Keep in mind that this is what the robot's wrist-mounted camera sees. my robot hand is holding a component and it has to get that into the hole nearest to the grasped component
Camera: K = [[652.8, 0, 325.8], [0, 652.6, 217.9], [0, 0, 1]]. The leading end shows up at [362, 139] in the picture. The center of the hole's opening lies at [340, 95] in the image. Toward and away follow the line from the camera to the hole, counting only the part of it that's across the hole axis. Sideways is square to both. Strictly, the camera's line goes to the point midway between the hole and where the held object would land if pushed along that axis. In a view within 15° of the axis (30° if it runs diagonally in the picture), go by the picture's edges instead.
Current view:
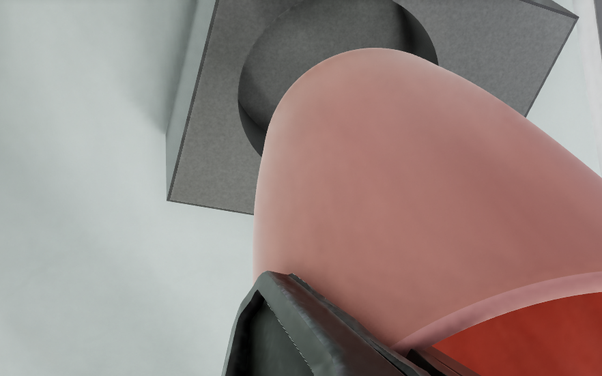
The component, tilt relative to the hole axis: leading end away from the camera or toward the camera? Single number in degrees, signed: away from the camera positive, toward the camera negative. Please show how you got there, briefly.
If it were straight, the component would be seen about 32° from end-on
It's seen about 32° from end-on
Its back end leans 32 - 32 = 0°
So: 0
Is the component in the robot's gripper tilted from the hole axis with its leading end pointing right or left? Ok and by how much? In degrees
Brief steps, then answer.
Leading end at [362, 139]
50 mm back along its center line: [416, 249]
If it were straight, that would be at [420, 246]
The difference has a component of 4.5 px left
At about 4.65 px/mm, that's 4.5 / 4.65 = 1.0 mm
Its back end leans asin(1.0 / 50) = 1° that way, so its leading end points right
So: Right, 1 deg
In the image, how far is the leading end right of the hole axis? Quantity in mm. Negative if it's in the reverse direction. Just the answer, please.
-0.4
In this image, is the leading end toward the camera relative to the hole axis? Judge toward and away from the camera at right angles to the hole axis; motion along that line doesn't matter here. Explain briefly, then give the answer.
Leading end at [362, 139], hole at [340, 95]
Gap along the axis ≈ 49.6 mm
Pushed straight in, it lands at [326, 70]
Its miss has a component of 29.1 px toward the camera
Scale that way ≈ 2.65 px/mm
Offset = 29.1 / 2.65 = 11.0 mm
So: Yes
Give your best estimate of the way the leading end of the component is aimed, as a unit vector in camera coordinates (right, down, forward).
[-0.19, -0.57, 0.80]
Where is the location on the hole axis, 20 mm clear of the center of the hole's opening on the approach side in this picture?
[354, 121]
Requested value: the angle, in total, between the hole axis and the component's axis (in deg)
1 deg
